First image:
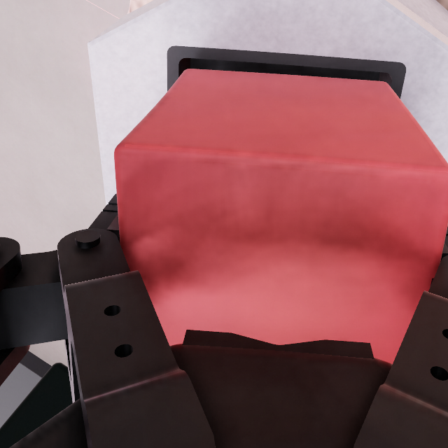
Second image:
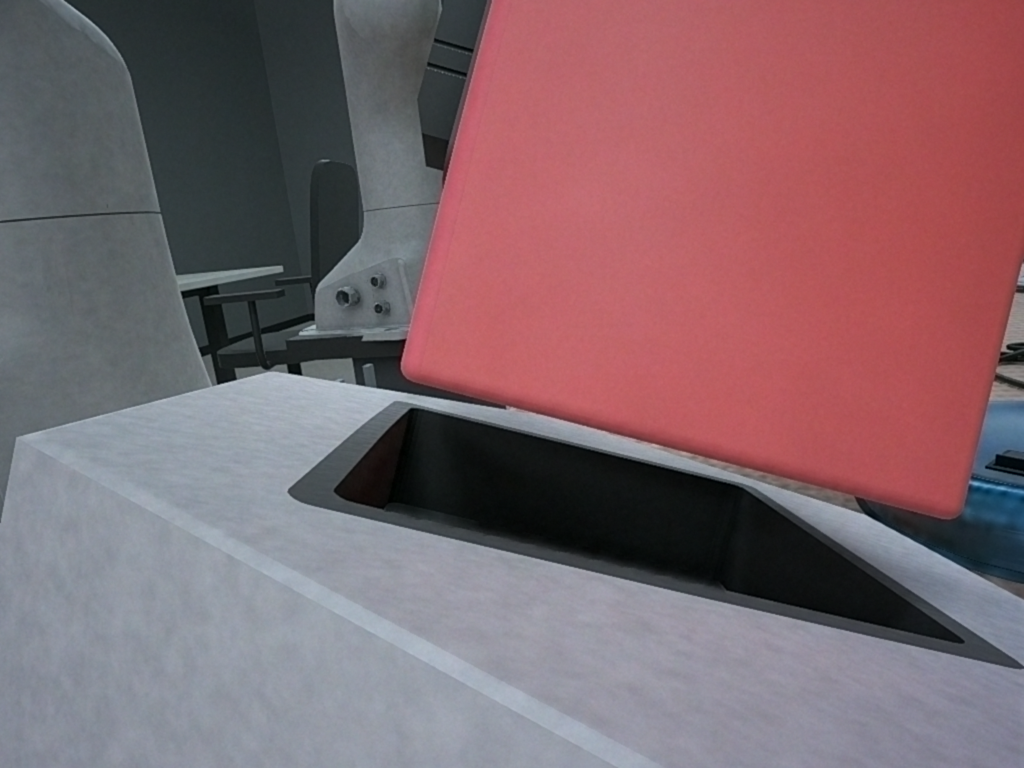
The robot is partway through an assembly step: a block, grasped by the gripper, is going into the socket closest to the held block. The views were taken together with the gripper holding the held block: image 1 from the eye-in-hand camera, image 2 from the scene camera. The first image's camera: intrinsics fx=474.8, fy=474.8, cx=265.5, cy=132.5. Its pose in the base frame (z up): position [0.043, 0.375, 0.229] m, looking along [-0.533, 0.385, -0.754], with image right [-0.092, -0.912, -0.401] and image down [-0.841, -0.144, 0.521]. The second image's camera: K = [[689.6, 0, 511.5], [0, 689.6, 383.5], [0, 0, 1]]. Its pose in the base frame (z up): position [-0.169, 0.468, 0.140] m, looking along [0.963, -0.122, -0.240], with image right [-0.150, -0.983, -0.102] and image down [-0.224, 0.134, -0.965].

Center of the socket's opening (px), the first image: [276, 158]
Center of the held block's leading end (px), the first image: [277, 167]
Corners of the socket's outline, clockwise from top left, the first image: [176, 56], [393, 73], [360, 243], [181, 228]
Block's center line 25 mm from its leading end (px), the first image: [276, 200]
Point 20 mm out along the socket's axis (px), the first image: [274, 187]
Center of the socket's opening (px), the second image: [605, 489]
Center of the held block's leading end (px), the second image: [621, 433]
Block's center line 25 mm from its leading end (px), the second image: [658, 290]
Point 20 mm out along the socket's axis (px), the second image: [636, 373]
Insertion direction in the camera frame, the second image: [-0.24, 0.97, 0.09]
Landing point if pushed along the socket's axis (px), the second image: [607, 487]
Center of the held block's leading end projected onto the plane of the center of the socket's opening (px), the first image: [278, 154]

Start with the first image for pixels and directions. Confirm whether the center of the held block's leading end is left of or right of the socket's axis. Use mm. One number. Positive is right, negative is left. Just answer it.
0.7

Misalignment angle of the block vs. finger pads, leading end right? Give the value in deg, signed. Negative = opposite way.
0.2

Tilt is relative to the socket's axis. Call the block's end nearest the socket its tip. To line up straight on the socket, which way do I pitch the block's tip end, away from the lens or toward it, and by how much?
Toward the lens, 6.2°

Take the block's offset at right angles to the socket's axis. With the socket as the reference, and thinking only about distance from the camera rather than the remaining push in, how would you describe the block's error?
Closer to the camera than the target

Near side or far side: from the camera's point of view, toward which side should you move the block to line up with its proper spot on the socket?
Far side

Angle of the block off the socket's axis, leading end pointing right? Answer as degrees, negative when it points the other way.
-0.8
